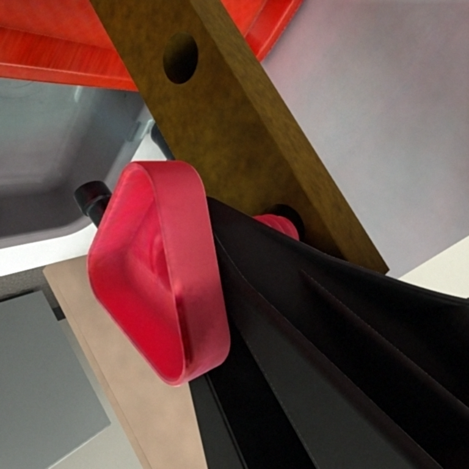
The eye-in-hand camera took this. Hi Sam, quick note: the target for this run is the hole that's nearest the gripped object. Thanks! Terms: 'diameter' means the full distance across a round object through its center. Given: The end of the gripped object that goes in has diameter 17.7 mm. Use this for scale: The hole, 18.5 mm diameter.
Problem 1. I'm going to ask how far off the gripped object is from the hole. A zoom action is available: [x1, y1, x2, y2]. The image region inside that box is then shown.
[100, 90, 350, 340]
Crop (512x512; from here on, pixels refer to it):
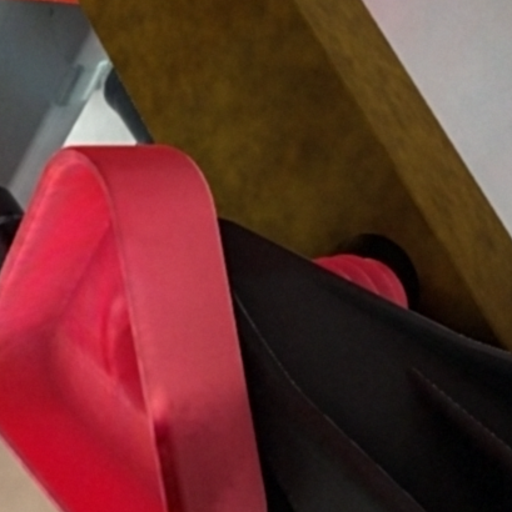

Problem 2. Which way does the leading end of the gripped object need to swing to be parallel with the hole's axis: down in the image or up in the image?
up

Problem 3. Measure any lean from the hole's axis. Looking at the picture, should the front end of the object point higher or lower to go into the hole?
higher

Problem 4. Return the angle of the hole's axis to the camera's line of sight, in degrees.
30°

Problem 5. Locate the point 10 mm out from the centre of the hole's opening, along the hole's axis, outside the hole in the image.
(338, 297)

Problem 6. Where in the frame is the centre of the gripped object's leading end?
(373, 304)

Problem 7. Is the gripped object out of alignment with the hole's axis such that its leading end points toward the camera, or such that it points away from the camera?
toward

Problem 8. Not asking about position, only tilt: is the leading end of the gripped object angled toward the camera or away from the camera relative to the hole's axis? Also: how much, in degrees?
toward, 10°

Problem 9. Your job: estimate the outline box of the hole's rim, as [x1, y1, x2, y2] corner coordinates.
[322, 233, 418, 340]

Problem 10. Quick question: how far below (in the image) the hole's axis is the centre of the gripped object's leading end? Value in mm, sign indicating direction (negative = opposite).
2.9

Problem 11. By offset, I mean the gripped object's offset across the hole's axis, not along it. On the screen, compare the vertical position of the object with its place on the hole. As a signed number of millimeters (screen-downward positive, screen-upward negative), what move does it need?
-2.9 mm

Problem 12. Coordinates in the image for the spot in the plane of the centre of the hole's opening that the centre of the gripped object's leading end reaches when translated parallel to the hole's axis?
(382, 300)

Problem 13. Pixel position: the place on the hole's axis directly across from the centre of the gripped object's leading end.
(359, 290)

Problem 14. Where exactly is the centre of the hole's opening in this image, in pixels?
(368, 287)

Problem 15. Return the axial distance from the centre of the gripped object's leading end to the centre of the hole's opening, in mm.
3.3 mm

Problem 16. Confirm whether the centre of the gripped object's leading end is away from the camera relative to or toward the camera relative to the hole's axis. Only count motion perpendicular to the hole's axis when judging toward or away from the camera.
toward
